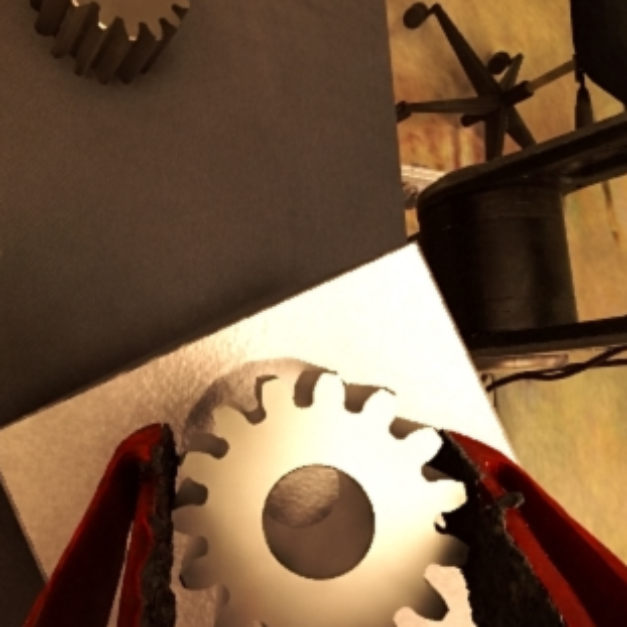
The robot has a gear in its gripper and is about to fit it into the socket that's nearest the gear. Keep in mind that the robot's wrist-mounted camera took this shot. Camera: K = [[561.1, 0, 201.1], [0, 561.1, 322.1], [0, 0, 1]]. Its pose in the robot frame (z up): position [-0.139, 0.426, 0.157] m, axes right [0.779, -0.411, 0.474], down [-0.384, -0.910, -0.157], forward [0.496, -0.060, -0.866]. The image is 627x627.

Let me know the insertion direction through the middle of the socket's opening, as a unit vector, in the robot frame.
[0.49, -0.08, -0.87]
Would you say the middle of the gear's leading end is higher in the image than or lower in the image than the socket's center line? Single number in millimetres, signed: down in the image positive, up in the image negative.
0.0
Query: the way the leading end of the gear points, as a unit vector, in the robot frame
[0.50, -0.16, -0.85]
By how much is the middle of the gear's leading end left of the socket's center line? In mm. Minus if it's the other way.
-0.3
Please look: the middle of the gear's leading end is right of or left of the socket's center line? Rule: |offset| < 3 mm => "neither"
neither
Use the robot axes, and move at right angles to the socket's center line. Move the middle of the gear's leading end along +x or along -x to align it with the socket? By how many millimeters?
0.2 mm -x
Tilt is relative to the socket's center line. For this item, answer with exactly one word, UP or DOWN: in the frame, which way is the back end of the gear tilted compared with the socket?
UP
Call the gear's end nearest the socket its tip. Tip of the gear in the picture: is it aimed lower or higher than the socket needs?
lower
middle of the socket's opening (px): (280, 458)
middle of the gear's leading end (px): (297, 485)
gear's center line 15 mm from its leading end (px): (308, 504)
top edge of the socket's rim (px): (279, 356)
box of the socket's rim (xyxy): [179, 358, 381, 561]
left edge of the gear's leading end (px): (183, 483)
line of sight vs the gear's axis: 13 deg
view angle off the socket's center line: 14 deg
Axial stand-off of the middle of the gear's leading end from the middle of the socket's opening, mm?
Unclear when looking along the axis: about 10 to 24 mm. A side view would settle it.
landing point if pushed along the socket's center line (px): (281, 458)
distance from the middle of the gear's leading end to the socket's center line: 0.3 mm
